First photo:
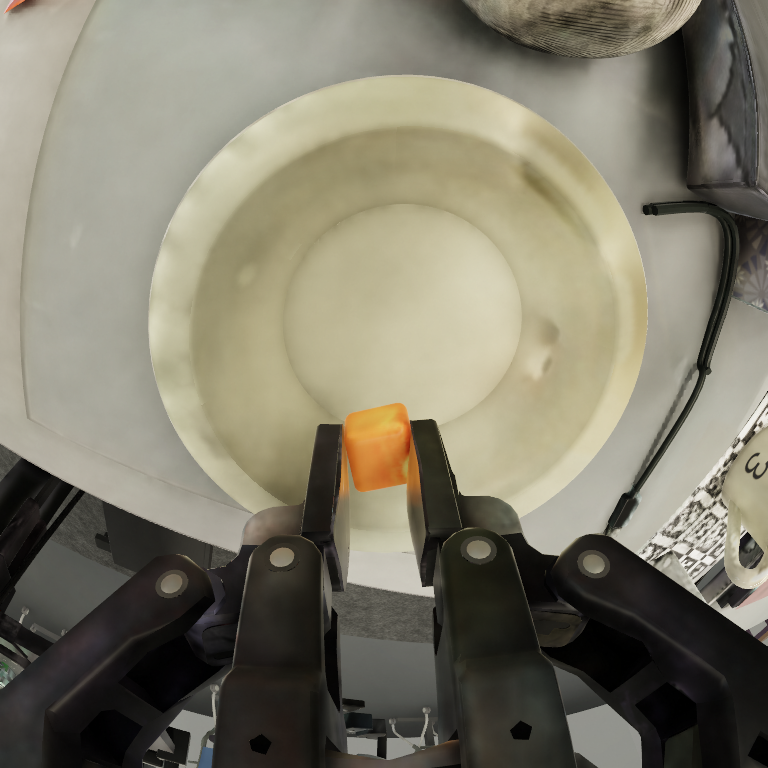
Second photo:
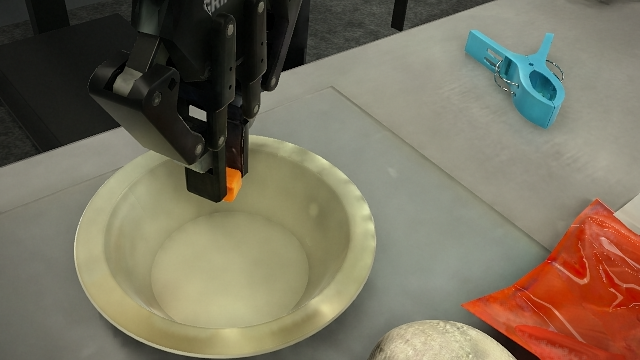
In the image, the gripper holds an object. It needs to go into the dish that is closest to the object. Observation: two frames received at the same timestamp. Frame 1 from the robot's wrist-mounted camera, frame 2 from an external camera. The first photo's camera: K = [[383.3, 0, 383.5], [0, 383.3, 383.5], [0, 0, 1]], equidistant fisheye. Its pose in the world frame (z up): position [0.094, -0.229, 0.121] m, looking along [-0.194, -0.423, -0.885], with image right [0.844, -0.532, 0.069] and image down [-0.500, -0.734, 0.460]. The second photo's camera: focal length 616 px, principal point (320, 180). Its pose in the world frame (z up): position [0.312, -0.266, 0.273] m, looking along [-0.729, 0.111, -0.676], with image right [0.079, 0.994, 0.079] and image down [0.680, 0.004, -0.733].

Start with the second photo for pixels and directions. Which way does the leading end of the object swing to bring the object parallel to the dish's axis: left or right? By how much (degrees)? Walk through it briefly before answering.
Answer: Leading end at (220, 191)
10 mm back along its center line: (218, 176)
If it were straight, that would be at (220, 177)
The difference has a component of 1.4 px left
At about 1.89 px/mm, that's 1.4 / 1.89 = 0.7 mm
Its tail end leans asin(0.7 / 10) = 4° that way, so its leading end points right
So: 4° left
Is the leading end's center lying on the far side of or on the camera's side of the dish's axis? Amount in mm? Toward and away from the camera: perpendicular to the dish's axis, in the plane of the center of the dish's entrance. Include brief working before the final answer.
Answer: The second photo: leading end at (220, 191), dish at (229, 225)
The first photo: leading end at (379, 434), dish at (420, 374)
Let g be the gap along the axis, d the offset away from the second photo's camera, and s the offset to the right in the second photo
s ≈ -4.0 mm
In the second photo it looks 18.8 mm out along the axis: 0.68 g + 0.73 d + 0.01 s = 18.8
In the first photo it looks -15.7 mm across the axis (right is positive): -0.96 d - 0.28 s = -15.7
Solving: g = 8.9 mm, d = 17.5 mm
So: 17.5 mm to the far side
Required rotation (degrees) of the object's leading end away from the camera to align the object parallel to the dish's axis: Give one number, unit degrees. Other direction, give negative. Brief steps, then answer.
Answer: If it were straight, the object would be seen about 46° from end-on
It's seen about 50° from end-on
Its tail end leans 50 - 46 = 4° away from the camera, so its leading end points towards the camera
So: +4
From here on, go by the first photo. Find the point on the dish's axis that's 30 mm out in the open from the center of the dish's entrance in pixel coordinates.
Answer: (441, 436)
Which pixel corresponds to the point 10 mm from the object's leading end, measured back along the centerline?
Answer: (381, 459)
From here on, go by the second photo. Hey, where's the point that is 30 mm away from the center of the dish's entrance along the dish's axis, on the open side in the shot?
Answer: (228, 184)
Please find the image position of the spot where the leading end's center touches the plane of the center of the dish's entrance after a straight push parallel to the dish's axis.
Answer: (221, 202)
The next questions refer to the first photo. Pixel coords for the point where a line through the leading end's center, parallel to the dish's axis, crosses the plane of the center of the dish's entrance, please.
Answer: (377, 416)
